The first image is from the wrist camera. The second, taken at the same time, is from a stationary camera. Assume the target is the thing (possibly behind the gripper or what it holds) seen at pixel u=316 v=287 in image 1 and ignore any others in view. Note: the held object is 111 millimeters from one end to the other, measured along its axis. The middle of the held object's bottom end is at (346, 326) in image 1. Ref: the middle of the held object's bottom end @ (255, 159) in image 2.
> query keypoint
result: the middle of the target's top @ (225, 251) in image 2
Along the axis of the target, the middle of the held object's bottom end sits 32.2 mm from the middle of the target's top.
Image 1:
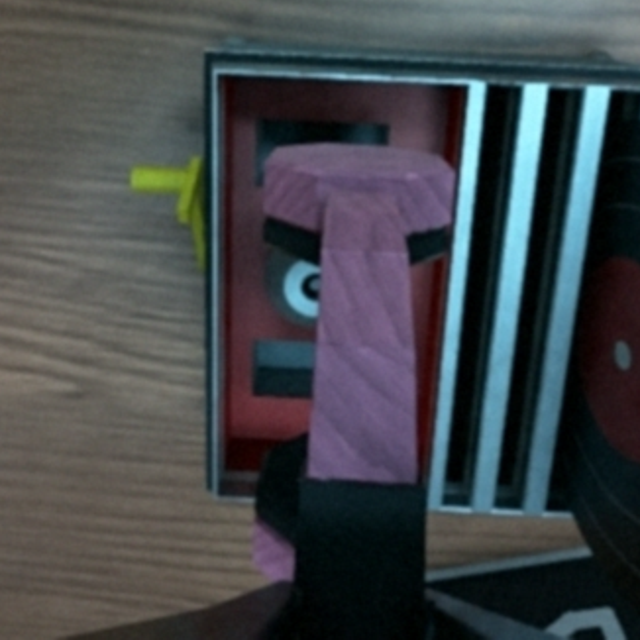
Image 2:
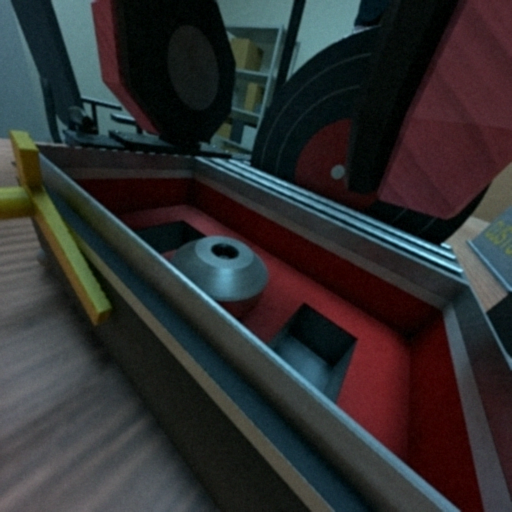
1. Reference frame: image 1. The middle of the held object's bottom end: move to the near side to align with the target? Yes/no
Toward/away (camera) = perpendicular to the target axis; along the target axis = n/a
no
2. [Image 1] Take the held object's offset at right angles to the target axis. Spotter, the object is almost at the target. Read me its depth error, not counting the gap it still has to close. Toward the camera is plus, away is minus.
+3.0 mm
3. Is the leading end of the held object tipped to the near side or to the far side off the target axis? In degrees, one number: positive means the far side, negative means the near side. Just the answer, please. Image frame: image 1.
+5
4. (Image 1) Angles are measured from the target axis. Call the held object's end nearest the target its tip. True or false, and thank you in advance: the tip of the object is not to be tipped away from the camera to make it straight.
True
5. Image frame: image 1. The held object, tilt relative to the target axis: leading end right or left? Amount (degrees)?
1° right
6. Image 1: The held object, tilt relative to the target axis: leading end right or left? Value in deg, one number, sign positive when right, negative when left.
+1
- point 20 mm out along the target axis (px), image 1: (314, 315)
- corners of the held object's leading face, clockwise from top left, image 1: (318, 142), (394, 146), (371, 492), (303, 488)
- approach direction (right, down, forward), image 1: [0.03, -0.25, 0.97]
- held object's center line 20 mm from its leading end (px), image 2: (268, 84)
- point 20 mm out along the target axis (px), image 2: (235, 200)
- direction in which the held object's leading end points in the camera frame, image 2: [-0.19, 0.85, 0.50]
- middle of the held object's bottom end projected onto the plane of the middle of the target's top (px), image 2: (235, 240)
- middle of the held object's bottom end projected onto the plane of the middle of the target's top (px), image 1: (345, 280)
